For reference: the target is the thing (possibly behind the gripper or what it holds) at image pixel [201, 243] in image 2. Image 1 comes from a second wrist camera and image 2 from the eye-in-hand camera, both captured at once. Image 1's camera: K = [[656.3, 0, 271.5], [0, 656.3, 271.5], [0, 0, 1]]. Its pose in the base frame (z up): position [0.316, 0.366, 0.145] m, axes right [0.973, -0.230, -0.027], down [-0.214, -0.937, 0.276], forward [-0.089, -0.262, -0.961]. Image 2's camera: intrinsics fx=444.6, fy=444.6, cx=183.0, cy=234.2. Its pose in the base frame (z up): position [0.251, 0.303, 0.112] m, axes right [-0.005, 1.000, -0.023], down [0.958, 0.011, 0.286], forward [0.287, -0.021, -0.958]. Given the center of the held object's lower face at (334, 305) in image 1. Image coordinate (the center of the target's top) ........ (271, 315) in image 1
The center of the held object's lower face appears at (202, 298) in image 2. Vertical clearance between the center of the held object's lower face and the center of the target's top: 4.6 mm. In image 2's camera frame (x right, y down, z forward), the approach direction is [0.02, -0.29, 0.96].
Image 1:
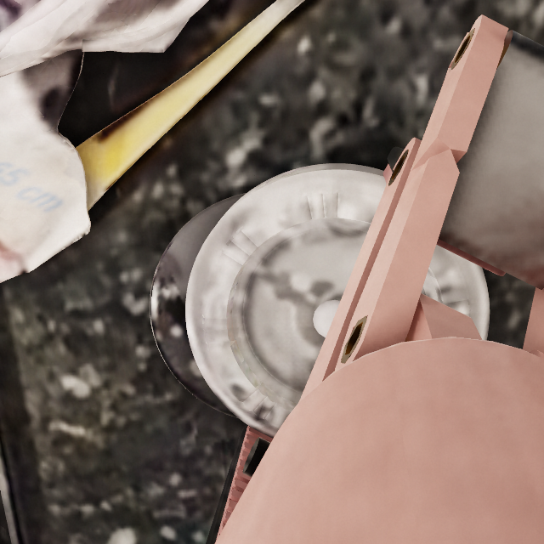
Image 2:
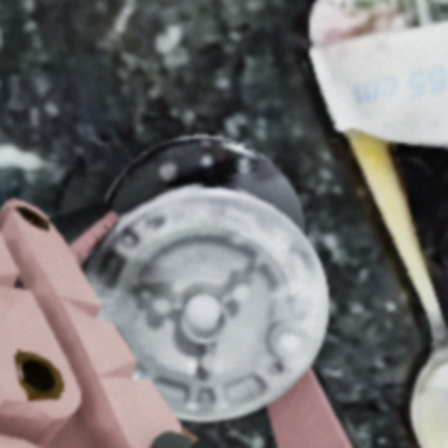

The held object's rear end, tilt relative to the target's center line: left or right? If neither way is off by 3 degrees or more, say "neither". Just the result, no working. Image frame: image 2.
neither
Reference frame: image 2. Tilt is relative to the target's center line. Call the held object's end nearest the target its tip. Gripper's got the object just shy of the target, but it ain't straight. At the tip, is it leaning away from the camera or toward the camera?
Away
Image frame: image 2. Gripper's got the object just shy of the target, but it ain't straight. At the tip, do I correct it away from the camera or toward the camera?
Toward
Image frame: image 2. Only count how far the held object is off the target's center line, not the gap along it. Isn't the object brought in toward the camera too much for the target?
No
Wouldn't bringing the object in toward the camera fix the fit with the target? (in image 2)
Yes
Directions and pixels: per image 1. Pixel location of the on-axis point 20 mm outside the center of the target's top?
(268, 342)
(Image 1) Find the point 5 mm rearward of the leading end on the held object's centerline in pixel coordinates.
(334, 311)
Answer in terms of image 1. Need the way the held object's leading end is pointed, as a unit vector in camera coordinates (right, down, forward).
[0.09, -0.30, 0.95]
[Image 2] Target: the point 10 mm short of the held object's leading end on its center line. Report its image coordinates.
(203, 310)
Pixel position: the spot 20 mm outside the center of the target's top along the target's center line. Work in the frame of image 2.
(202, 264)
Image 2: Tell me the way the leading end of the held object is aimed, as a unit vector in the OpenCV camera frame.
[0.03, -0.22, 0.98]
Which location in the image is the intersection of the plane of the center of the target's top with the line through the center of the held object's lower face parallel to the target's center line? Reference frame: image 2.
(202, 292)
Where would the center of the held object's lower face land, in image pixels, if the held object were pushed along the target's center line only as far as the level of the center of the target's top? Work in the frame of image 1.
(333, 300)
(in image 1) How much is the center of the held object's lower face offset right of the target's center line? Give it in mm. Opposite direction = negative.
17.7
